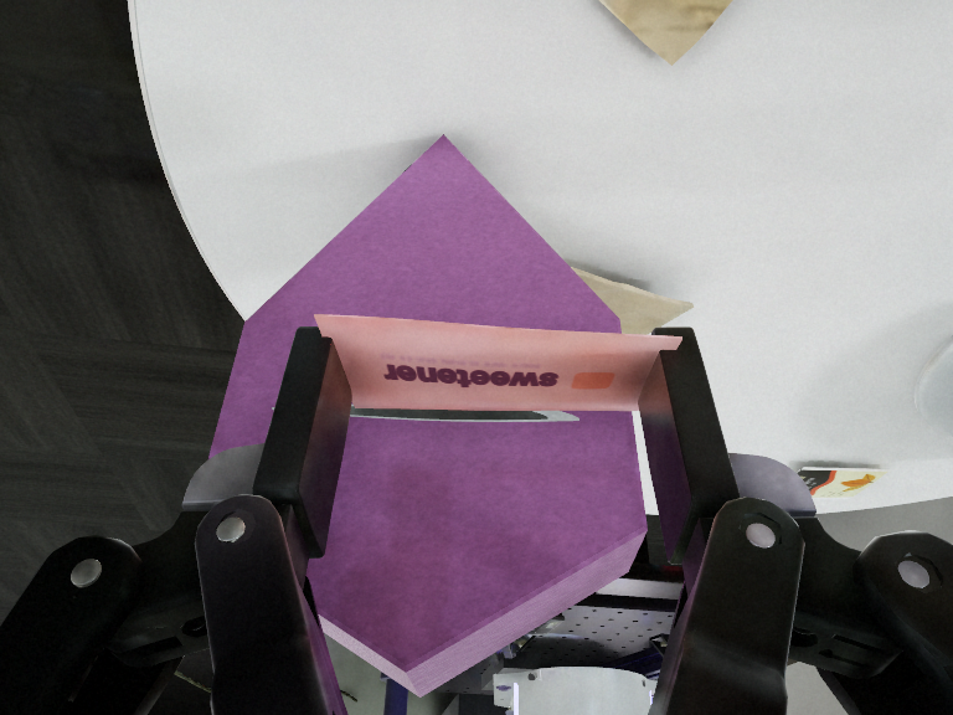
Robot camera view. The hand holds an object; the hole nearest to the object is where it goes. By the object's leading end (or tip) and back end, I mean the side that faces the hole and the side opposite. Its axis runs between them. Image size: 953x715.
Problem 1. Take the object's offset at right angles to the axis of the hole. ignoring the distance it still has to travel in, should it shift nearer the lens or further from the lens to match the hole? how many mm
further from the lens, 17 mm
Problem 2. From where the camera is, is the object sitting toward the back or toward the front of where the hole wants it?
front
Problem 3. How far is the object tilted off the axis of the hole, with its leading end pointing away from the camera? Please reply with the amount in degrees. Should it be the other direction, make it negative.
5
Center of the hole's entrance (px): (423, 413)
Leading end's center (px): (495, 410)
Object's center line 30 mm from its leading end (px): (496, 336)
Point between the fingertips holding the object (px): (495, 346)
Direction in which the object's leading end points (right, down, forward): [0.02, 0.51, 0.86]
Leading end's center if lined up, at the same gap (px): (412, 354)
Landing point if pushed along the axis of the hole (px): (496, 465)
